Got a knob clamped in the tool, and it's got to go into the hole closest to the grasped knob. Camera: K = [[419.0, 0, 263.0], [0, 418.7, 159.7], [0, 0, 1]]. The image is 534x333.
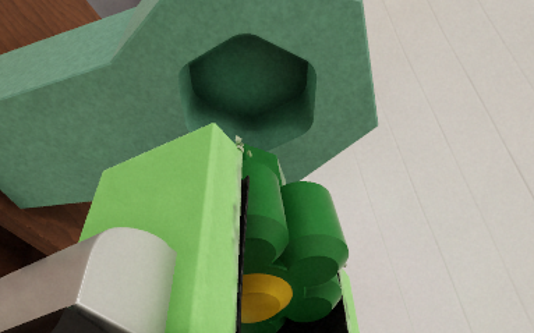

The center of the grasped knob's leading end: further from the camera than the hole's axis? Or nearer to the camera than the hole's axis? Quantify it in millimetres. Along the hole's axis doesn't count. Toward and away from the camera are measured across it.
0.5 mm further
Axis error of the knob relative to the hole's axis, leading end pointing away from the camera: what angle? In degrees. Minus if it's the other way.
2.5
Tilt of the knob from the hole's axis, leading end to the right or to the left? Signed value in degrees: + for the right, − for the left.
-4.4
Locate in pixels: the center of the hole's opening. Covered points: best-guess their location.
[248, 102]
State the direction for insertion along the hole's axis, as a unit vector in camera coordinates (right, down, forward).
[-0.03, -0.68, 0.73]
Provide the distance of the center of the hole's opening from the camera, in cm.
12.4 cm
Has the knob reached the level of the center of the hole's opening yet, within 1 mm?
no
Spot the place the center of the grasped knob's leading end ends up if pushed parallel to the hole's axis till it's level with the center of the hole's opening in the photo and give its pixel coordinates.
[242, 103]
